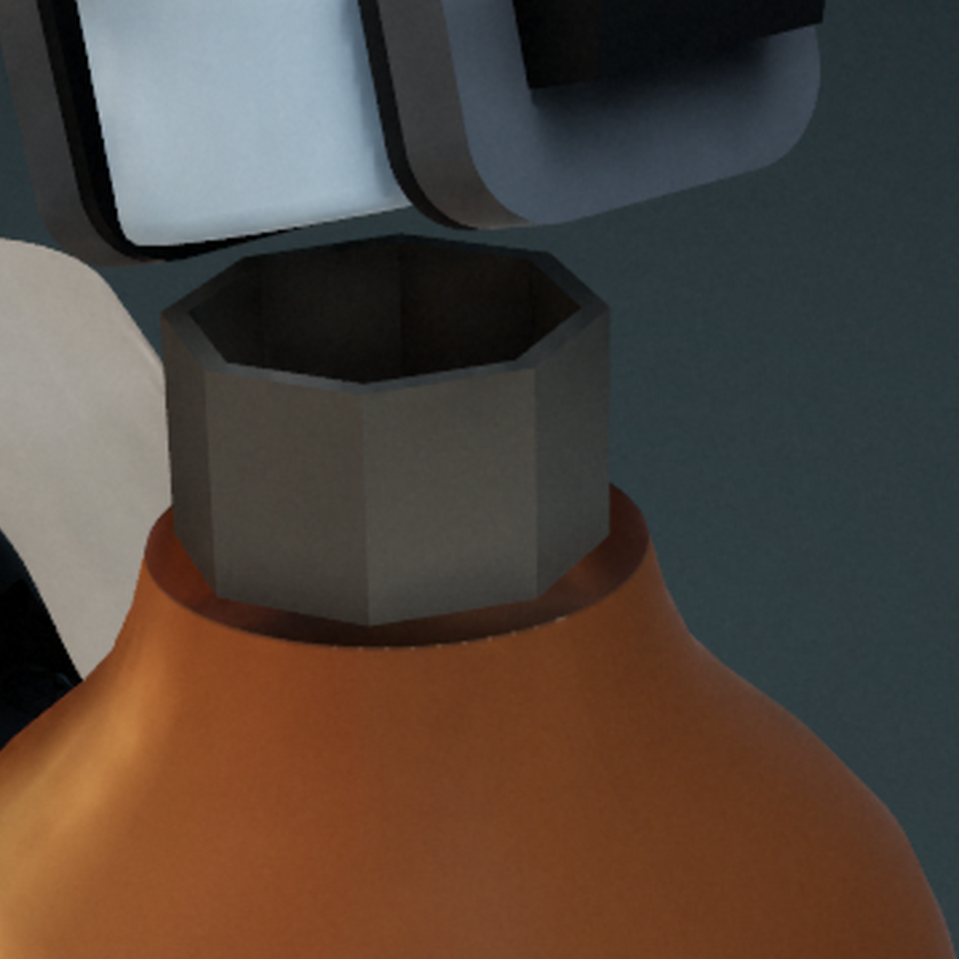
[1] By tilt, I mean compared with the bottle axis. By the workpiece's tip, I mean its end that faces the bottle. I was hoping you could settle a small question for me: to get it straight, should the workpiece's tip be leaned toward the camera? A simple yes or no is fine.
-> No
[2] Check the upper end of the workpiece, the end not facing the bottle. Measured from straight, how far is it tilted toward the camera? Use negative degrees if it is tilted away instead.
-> -16°
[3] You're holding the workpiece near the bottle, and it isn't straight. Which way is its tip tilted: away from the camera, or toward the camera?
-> toward
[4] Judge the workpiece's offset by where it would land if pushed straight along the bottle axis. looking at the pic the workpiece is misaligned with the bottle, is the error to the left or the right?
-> to the right
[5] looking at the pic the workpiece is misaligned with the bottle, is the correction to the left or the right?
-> to the left
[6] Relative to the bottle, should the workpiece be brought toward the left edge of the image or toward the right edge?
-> It should be brought toward the left edge.
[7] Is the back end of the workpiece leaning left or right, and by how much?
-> Left, 9°
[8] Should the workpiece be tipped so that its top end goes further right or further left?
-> right
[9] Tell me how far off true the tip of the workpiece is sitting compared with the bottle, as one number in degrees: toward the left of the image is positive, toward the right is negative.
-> -9°
